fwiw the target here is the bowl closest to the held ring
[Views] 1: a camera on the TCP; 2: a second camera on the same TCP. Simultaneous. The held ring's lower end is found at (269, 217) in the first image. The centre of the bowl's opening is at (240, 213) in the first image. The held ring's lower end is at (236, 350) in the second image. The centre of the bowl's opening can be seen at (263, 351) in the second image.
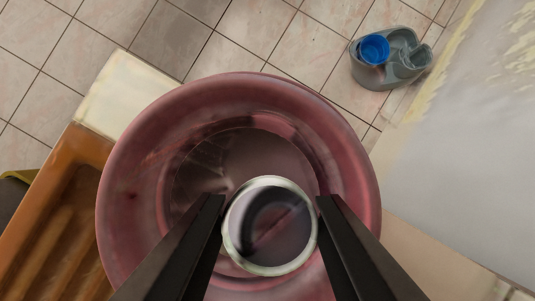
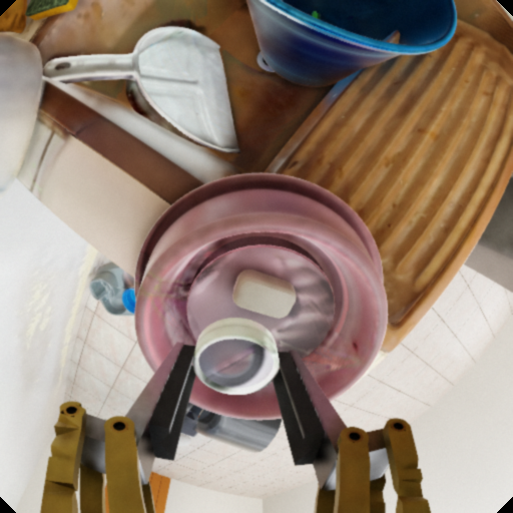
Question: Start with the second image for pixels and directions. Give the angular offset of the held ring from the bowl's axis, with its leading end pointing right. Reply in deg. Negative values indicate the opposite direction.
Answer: -1
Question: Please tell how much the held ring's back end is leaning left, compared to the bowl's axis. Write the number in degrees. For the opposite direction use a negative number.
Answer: -1
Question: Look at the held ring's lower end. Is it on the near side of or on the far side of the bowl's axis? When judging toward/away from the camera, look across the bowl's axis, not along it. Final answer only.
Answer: near side
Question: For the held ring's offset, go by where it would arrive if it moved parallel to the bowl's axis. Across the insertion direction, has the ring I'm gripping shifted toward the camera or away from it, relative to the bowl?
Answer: It has shifted toward the camera.
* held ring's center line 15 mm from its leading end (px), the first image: (269, 227)
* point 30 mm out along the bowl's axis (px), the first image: (232, 234)
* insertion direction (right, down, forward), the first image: [-0.02, 0.00, 1.00]
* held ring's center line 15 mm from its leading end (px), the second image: (236, 366)
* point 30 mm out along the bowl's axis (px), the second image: (266, 388)
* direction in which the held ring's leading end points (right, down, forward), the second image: [-0.05, -0.30, 0.95]
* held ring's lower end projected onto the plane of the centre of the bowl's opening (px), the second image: (236, 348)
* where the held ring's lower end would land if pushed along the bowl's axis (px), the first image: (269, 216)
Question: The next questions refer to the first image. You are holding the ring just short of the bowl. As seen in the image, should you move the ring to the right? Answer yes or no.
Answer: No
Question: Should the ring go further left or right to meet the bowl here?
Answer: left
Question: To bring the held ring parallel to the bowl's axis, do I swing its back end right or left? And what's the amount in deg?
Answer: right, 1 degree
